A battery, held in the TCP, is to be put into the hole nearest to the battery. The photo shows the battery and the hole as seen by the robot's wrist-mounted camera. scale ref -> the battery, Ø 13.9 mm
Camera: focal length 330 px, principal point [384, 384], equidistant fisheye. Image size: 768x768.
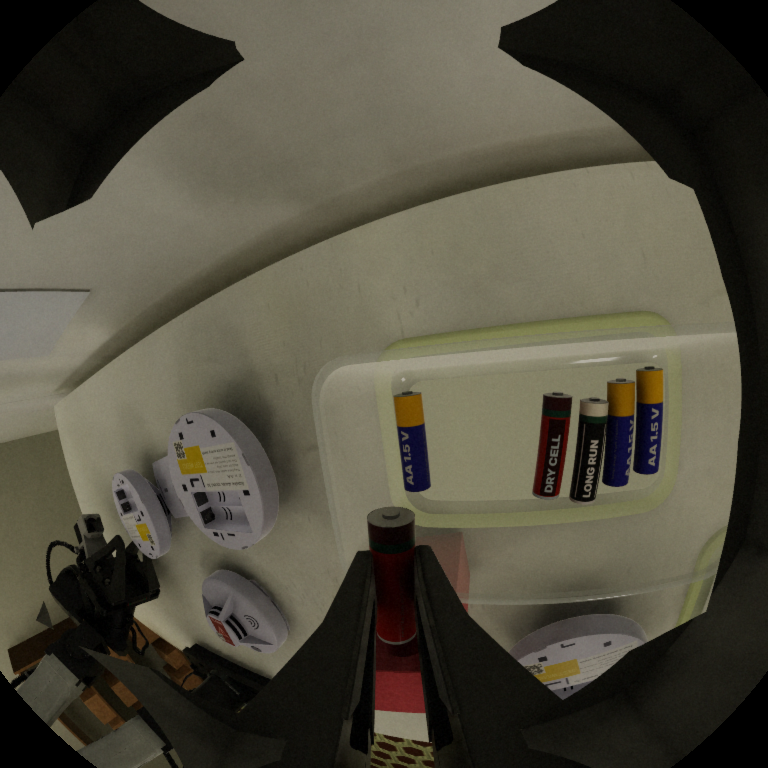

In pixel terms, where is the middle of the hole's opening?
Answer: [406, 641]
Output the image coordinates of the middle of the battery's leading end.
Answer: [396, 631]
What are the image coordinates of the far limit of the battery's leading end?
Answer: [392, 619]
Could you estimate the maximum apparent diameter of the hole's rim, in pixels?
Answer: 45
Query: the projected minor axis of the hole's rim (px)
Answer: 29
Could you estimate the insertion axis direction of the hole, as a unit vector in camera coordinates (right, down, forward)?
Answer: [0.24, 0.97, 0.04]
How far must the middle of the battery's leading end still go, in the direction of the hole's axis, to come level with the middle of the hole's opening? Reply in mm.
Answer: 9 mm
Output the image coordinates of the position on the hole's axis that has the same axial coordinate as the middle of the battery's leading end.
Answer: [401, 625]
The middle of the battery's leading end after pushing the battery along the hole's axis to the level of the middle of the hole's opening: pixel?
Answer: [402, 646]
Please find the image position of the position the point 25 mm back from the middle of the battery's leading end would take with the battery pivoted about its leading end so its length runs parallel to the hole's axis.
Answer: [379, 580]
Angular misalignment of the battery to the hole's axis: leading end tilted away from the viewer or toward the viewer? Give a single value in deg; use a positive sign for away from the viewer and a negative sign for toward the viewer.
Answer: 3.1
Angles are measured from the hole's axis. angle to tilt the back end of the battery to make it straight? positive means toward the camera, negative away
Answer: -3.1°
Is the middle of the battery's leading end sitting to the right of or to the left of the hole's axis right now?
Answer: left
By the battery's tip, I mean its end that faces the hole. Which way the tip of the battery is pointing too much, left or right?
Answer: It points too much to the left.
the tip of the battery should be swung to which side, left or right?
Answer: right
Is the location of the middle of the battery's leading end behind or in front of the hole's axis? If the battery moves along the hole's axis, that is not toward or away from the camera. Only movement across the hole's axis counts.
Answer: in front
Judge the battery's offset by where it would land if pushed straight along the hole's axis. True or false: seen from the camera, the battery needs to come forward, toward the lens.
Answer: False
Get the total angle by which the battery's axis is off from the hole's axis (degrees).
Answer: 11.0
